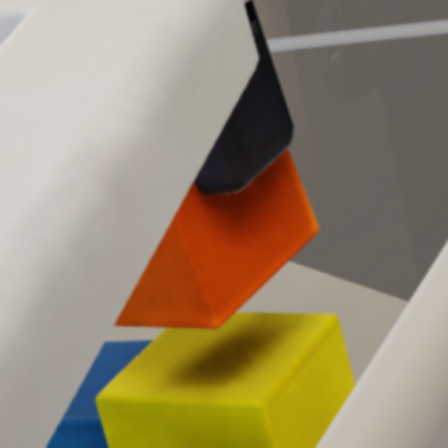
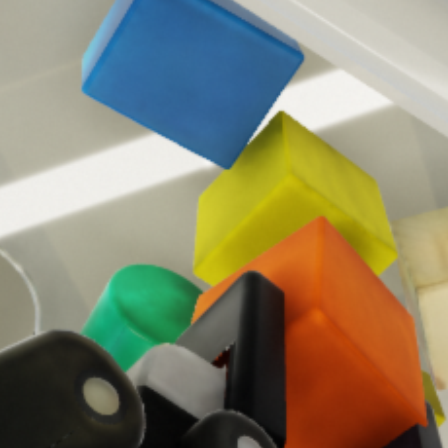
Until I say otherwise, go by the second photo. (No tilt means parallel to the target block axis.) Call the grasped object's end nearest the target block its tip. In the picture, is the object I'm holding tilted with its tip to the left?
No
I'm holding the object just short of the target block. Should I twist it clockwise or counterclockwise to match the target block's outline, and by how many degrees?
Counterclockwise, 10 degrees.
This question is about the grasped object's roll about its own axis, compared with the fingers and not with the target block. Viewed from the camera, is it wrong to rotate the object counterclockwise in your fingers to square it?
No
